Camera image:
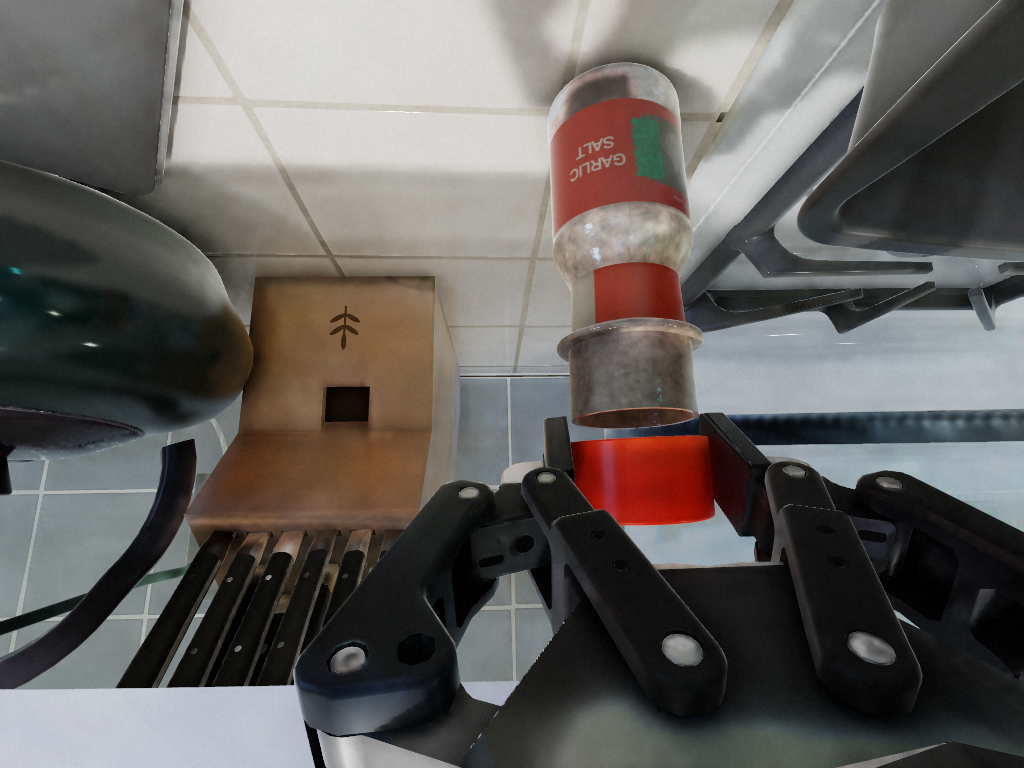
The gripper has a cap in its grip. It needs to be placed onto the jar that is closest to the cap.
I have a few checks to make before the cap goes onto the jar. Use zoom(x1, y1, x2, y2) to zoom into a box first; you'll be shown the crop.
zoom(530, 330, 780, 580)
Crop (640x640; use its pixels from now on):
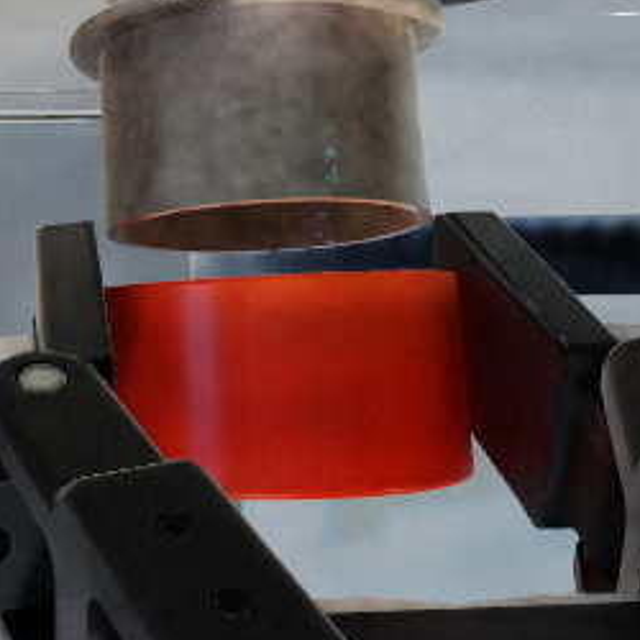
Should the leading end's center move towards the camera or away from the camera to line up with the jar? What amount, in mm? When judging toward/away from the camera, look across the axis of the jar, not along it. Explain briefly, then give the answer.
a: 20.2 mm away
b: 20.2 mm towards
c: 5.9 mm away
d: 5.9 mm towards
Leading end at [269, 281], jar at [265, 228]
Gap along the axis ≈ 5.5 mm
Pushed straight on, it lands at [266, 236]
Its miss has a component of 7.8 px away from the camera
Scale that way ≈ 1.33 px/mm
Offset = 7.8 / 1.33 = 5.9 mm
Answer: d
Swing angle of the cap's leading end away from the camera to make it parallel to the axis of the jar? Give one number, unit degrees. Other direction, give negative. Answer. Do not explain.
5
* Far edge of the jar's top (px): [267, 252]
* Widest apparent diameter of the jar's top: 327 px
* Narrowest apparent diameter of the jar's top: 53 px
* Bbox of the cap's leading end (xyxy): [94, 269, 455, 290]
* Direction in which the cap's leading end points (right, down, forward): [-0.04, -0.99, 0.15]
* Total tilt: 5 degrees
